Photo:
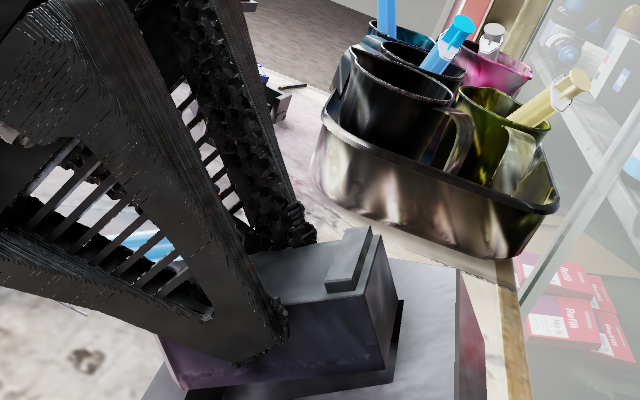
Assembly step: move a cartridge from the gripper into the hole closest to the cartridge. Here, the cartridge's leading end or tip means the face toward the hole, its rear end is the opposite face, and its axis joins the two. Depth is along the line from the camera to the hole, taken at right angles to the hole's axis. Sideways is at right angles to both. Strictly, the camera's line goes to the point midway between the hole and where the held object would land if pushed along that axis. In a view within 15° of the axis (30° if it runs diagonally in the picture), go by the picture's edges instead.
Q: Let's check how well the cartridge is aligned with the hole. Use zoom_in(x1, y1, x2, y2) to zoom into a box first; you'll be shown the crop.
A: zoom_in(120, 10, 510, 400)
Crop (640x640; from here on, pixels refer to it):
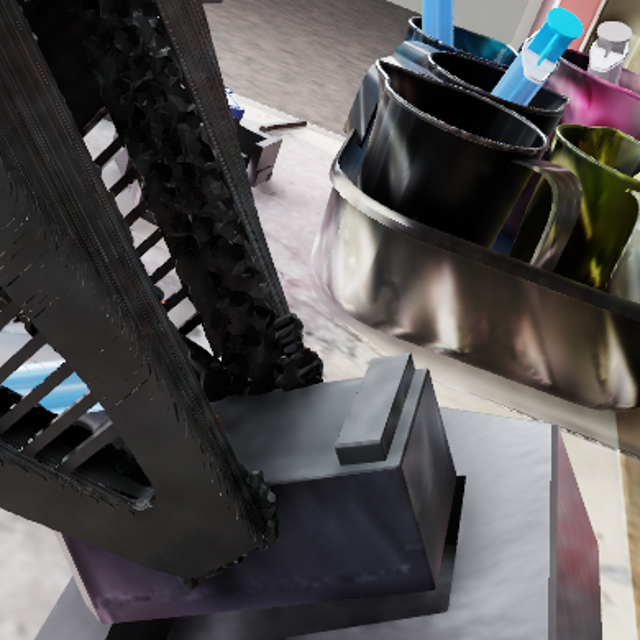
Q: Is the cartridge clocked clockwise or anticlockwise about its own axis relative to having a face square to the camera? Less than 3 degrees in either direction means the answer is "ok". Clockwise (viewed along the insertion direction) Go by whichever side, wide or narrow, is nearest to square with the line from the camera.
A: Clockwise
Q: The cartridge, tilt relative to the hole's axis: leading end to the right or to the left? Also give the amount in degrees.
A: 7 degrees left
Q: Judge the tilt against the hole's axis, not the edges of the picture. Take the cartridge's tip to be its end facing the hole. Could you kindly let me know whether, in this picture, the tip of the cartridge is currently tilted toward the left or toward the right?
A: The tip is tilted toward the left.
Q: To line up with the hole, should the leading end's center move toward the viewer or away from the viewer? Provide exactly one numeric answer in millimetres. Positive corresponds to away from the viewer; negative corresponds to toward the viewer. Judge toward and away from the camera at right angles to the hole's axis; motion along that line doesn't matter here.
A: 0
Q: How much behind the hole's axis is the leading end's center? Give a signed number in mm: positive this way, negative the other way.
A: 0
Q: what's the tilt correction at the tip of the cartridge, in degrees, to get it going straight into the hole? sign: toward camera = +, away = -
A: -2°
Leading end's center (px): (268, 548)
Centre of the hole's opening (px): (278, 568)
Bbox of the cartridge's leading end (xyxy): [91, 476, 453, 623]
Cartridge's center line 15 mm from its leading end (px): (239, 466)
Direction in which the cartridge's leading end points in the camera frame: [0.27, 0.90, 0.34]
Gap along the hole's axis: 4 mm
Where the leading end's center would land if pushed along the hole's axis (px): (278, 568)
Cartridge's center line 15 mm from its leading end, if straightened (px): (228, 473)
